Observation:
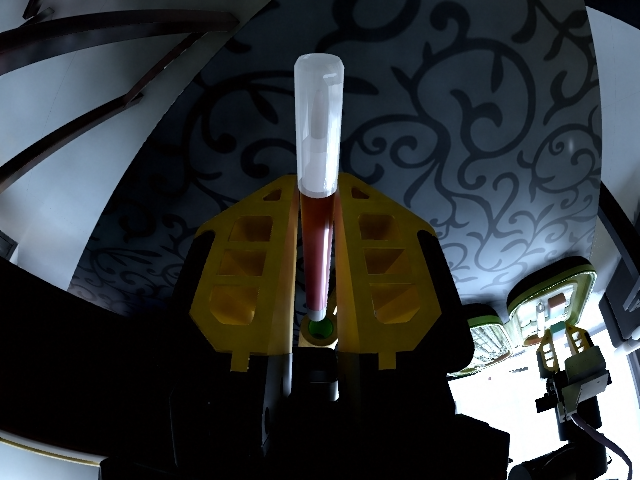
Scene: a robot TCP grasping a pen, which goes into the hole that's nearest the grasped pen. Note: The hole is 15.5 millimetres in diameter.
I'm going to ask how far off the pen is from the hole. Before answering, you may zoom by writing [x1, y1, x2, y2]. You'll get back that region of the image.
[270, 260, 370, 360]
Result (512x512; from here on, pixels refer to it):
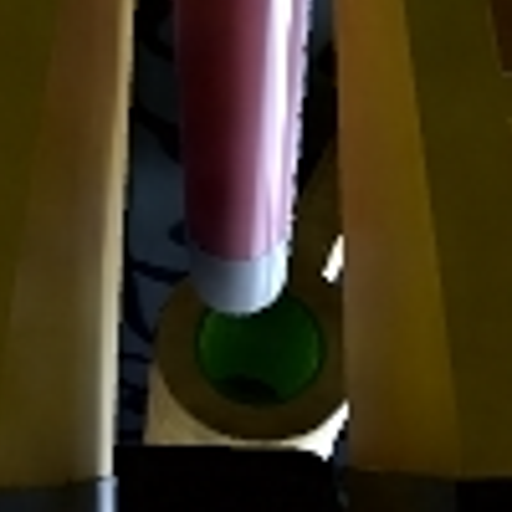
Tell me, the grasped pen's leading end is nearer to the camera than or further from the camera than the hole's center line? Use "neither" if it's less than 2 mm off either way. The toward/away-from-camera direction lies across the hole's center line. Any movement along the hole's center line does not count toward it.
neither
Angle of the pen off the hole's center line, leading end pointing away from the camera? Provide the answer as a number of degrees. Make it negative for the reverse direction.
1
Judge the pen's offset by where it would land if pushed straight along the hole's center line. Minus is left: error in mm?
-5 mm
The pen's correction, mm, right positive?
5 mm
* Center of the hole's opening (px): (259, 345)
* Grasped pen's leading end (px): (237, 273)
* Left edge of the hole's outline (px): (201, 332)
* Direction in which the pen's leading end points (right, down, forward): [-0.01, 0.62, 0.78]
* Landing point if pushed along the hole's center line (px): (223, 344)
